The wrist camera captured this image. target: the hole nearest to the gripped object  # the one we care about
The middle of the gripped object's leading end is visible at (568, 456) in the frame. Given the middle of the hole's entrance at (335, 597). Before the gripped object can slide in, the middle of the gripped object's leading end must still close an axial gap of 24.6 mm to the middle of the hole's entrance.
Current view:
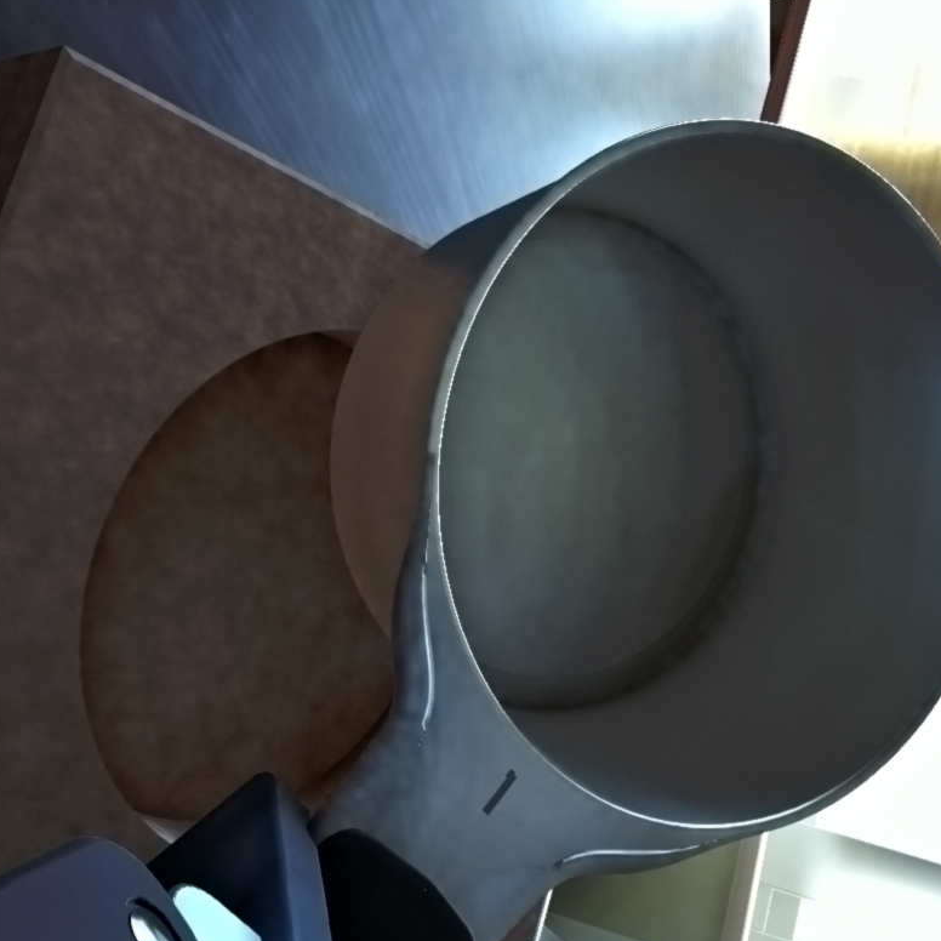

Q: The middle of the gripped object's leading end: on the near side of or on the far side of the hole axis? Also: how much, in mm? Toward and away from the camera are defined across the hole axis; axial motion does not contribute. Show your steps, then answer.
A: Leading end at (568, 456), hole at (335, 597)
Gap along the axis ≈ 24.6 mm
Pushed straight in, it lands at (461, 438)
Its miss has a component of 82.5 px to the far side
Scale that way ≈ 4.71 px/mm
Offset = 82.5 / 4.71 = 17.5 mm
Answer: far side, 17.5 mm
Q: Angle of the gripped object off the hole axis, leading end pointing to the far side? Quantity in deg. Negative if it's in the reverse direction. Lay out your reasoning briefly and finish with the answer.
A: If it were straight, the gripped object would be seen about 48° from end-on
It's seen about 30° from end-on
Its back end leans 48 - 30 = 18° to the near side, so its leading end points to the far side
Answer: 18
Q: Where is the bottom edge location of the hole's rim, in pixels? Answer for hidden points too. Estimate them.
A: (264, 870)
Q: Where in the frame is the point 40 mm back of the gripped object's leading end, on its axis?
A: (728, 473)
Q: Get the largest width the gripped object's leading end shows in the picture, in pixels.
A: 510 px
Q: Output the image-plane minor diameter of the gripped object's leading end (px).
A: 440 px
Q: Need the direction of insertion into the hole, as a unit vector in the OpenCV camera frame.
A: [-0.69, -0.07, 0.72]
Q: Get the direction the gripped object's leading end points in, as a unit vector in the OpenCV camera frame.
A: [-0.46, 0.01, 0.89]
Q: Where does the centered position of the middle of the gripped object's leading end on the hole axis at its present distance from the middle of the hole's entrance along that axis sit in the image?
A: (439, 633)
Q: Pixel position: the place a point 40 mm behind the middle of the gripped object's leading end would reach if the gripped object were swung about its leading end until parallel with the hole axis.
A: (790, 494)
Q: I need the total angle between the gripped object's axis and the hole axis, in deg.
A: 17°
